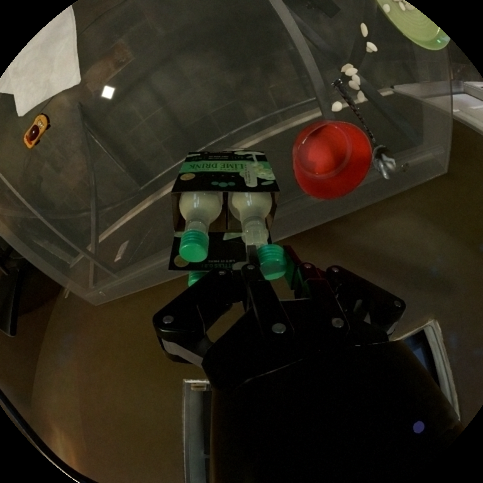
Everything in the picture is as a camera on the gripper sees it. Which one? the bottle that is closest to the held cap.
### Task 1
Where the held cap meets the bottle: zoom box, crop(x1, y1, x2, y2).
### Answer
crop(230, 200, 330, 300)
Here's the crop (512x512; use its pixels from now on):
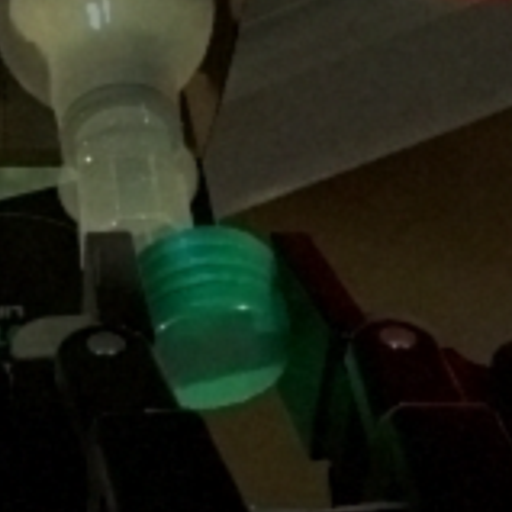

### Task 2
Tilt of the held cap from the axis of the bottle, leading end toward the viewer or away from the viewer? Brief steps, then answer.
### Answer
If it were straight, the held cap would be seen about 52° from end-on
It's seen about 47° from end-on
Its tail end leans 52 - 47 = 5° toward the viewer, so its leading end points away from the viewer
So: Away

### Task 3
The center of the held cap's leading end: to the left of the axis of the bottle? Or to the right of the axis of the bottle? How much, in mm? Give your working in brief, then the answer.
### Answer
Leading end at (200, 280), bottle at (137, 252)
Gap along the axis ≈ 8.5 mm
Pushed straight on, it lands at (193, 241)
Its miss has a component of 56.3 px to the right
Scale that way ≈ 5.9 px/mm
Offset = 56.3 / 5.9 = 9.5 mm
So: 9.5 mm right
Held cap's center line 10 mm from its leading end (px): (207, 325)
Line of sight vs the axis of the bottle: 50 deg
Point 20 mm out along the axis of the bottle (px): (151, 347)
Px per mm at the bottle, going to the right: 5.9
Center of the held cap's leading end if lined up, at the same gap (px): (143, 291)
